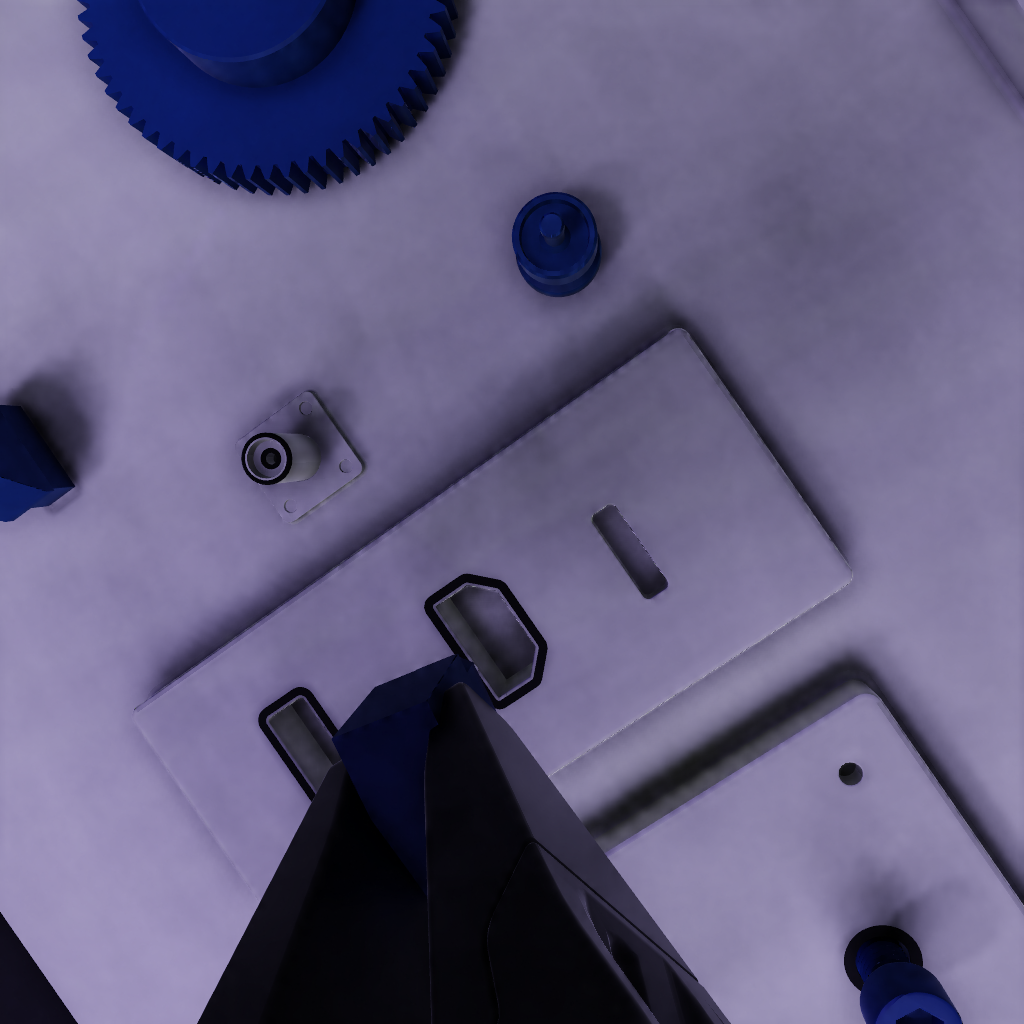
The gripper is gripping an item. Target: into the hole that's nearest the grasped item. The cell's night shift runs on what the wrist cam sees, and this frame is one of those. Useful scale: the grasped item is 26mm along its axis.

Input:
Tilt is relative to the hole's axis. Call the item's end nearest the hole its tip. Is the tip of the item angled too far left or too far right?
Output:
Too far right
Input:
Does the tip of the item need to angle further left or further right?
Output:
Further left
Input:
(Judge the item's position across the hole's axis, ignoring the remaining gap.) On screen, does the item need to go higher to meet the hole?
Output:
Yes
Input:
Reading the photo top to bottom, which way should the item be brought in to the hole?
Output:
Toward the top
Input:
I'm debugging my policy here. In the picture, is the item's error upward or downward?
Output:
Downward
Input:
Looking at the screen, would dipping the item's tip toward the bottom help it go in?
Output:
Yes
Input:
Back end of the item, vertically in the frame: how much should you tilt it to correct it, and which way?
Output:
6°, up
